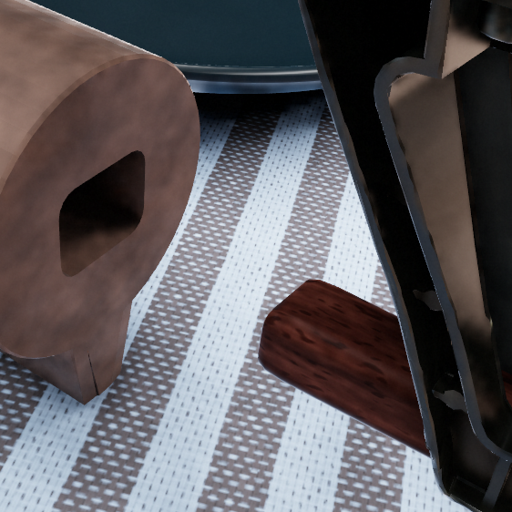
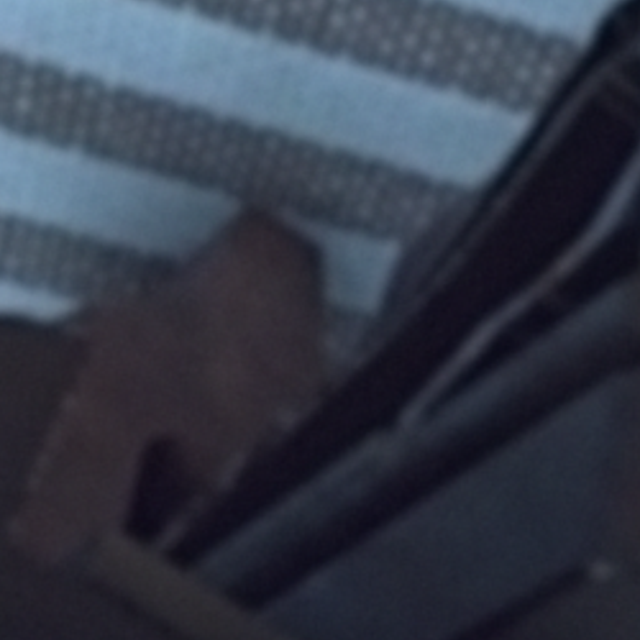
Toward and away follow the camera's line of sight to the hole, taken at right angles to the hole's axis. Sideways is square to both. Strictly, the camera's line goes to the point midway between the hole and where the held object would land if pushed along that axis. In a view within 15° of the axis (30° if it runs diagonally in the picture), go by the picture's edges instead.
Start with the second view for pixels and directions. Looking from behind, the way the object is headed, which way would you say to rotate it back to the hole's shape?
Counterclockwise.
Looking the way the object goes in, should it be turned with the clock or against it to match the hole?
Against it
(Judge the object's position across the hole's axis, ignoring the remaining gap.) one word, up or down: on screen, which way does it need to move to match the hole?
down
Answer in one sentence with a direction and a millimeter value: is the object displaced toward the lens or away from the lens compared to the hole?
It is displaced 2.1 mm away from the lens.
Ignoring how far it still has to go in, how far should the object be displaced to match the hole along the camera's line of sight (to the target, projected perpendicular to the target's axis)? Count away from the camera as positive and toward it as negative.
-2.1 mm
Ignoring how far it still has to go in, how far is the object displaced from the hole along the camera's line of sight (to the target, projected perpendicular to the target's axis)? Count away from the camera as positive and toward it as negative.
+2.1 mm
